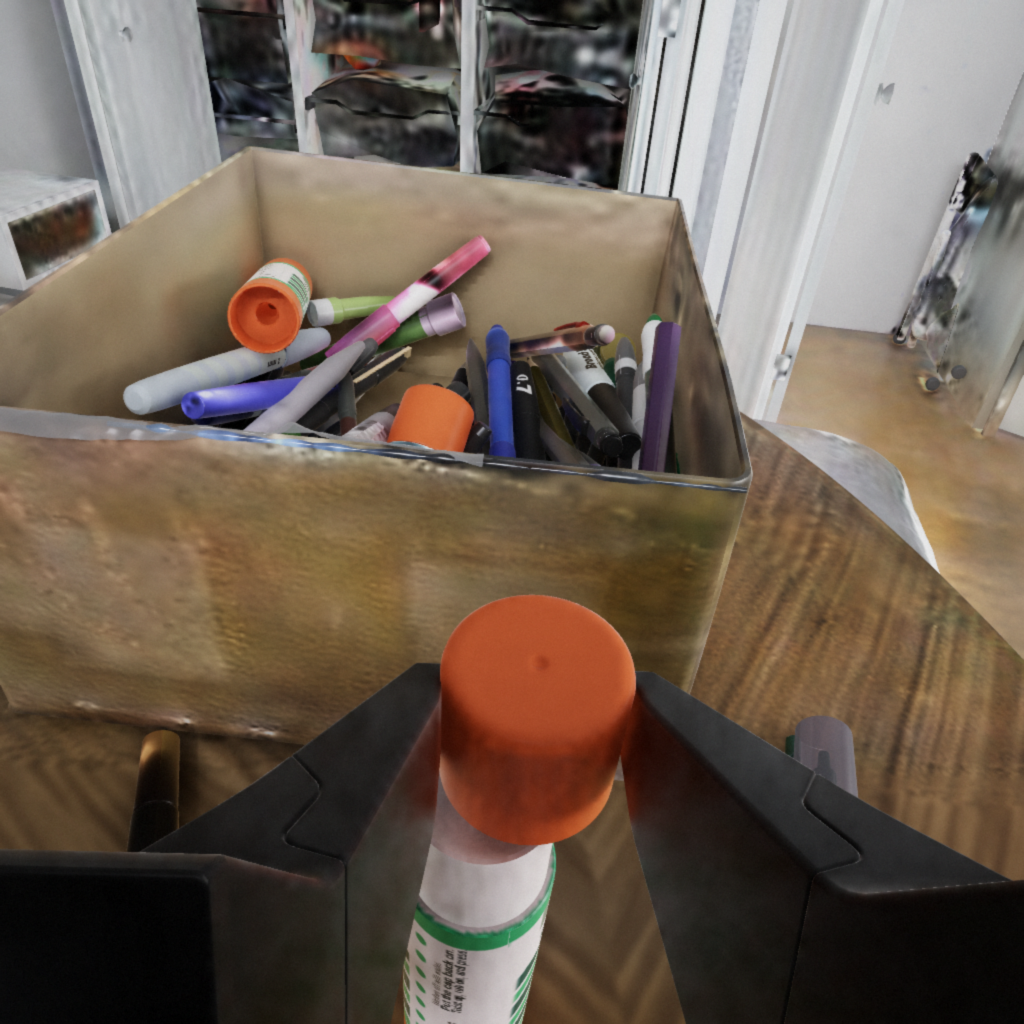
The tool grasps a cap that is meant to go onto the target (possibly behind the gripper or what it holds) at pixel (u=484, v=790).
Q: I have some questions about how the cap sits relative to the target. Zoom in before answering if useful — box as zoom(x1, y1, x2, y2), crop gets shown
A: zoom(280, 540, 710, 970)
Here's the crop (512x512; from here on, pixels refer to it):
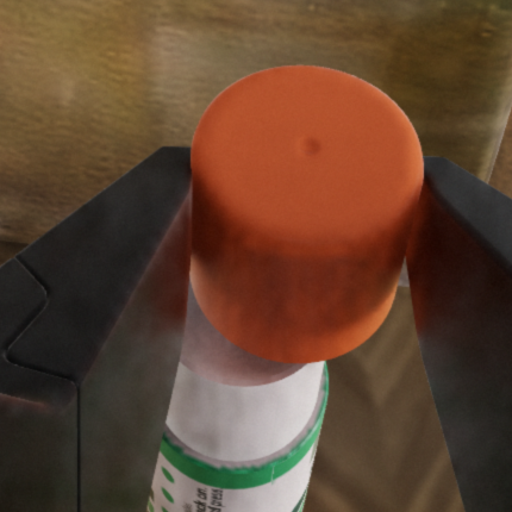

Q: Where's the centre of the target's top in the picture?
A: [244, 298]

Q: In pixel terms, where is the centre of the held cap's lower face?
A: [293, 263]

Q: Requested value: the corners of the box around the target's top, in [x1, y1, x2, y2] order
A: [152, 222, 334, 386]

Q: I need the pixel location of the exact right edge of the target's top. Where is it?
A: [334, 310]

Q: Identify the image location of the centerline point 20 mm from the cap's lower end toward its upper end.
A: [306, 163]

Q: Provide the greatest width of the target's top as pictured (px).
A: 182 px

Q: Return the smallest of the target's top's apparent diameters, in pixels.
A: 164 px

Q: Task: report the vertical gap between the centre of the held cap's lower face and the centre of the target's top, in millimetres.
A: 6 mm

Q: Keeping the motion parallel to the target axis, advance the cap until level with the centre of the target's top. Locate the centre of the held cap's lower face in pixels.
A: [289, 288]

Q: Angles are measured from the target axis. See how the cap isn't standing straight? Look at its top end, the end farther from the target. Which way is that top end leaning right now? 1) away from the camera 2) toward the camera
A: 2

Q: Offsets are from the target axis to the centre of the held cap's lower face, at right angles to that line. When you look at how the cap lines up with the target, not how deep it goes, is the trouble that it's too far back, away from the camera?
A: Yes

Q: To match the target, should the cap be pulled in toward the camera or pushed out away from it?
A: Pulled in

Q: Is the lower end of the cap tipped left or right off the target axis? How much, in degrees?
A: right, 0.8°

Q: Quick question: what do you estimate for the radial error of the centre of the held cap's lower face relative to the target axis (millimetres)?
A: 6 mm
